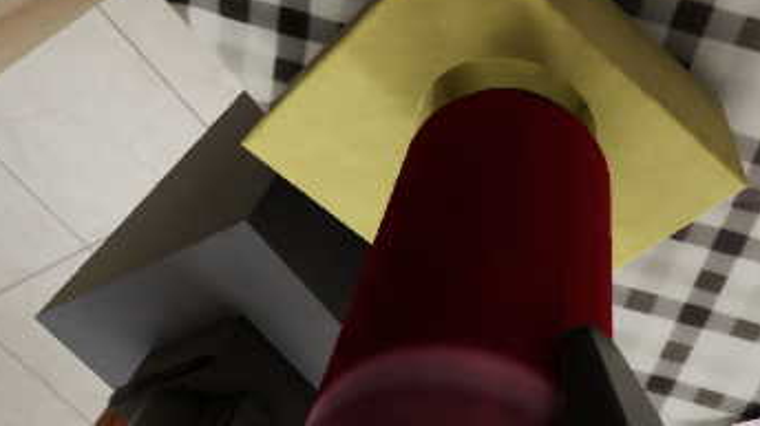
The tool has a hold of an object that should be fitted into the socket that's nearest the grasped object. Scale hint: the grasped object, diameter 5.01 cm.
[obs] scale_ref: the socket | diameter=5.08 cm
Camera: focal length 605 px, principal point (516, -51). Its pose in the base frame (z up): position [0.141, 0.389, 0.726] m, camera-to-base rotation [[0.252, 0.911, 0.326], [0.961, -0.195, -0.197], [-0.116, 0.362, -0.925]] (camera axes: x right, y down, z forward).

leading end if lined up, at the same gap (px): (497, 172)
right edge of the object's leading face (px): (595, 185)
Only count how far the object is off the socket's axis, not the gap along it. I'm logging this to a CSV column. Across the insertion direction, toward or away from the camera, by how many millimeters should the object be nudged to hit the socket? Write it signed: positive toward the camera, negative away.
-2.4
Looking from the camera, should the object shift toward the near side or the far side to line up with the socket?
Far side
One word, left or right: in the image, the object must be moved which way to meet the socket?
left
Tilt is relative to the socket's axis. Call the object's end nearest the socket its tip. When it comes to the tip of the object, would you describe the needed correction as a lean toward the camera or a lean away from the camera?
Toward
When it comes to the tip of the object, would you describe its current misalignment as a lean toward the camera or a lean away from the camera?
Away
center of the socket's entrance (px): (504, 137)
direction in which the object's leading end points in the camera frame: [0.09, -0.22, 0.97]
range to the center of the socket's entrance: 17.5 cm
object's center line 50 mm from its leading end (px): (480, 333)
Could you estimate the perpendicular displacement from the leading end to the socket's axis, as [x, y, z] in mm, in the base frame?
[1.1, -3.2, 0.0]
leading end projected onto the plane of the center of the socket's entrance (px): (515, 132)
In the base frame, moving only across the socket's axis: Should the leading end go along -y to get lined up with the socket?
yes
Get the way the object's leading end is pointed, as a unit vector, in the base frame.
[0.13, -0.06, -0.99]
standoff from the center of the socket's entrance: 13.8 mm
